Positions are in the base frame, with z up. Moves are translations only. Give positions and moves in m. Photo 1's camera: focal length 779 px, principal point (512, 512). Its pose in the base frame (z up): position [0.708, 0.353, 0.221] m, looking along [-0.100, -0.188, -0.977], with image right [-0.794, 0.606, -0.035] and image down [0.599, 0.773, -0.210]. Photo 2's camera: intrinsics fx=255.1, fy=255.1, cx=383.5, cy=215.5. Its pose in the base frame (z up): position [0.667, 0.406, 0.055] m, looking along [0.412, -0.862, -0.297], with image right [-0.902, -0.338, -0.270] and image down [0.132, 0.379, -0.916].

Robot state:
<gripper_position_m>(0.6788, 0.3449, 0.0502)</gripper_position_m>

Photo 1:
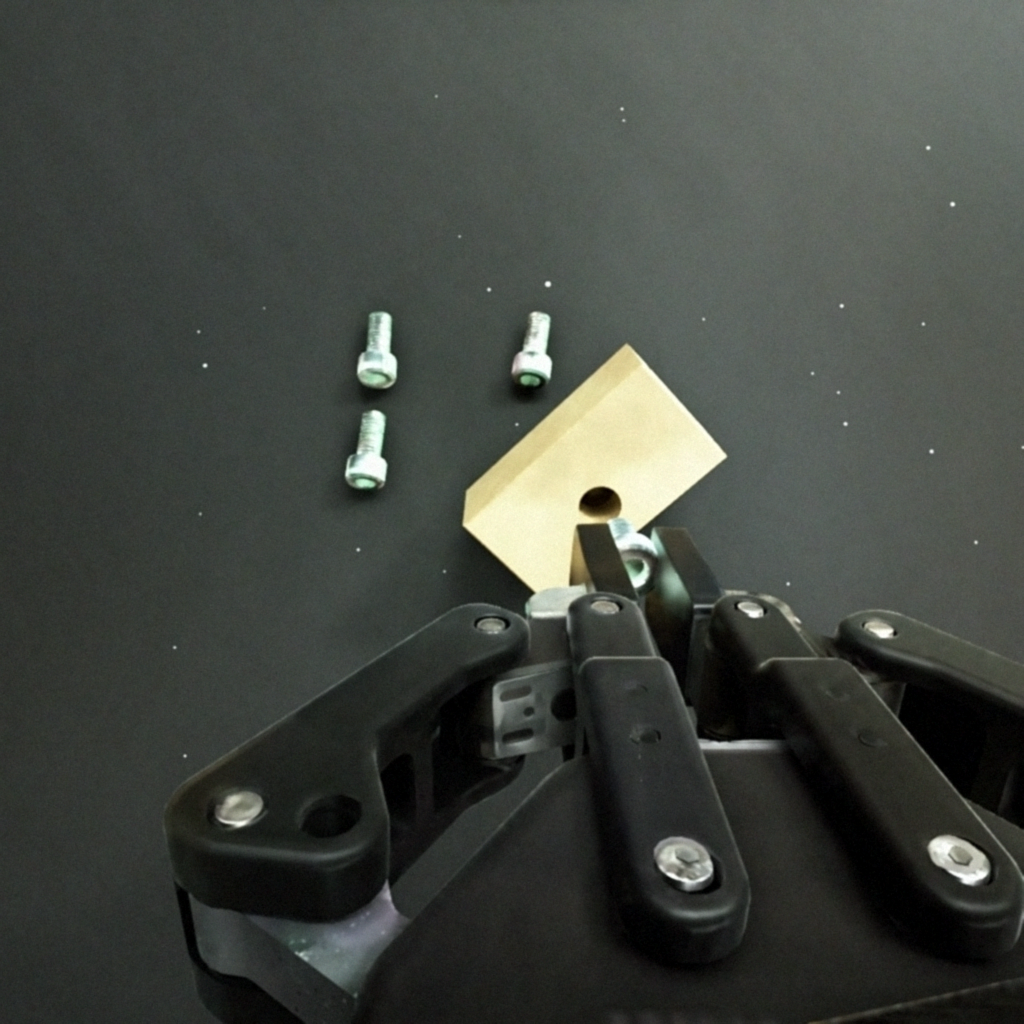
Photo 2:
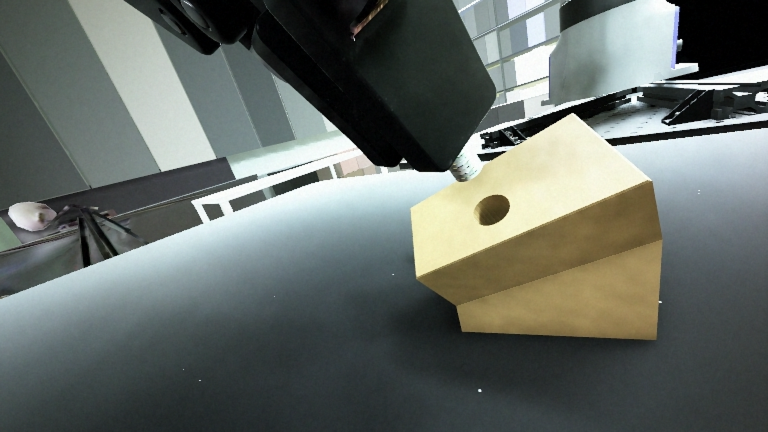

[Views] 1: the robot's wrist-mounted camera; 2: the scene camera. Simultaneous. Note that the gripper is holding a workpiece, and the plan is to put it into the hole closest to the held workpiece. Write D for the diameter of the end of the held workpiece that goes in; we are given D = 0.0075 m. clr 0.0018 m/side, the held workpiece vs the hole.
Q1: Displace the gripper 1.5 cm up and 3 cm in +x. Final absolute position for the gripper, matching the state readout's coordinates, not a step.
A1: (0.7088, 0.3449, 0.0652)

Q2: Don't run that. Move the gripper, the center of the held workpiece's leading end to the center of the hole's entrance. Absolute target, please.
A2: (0.6753, 0.3354, 0.0351)
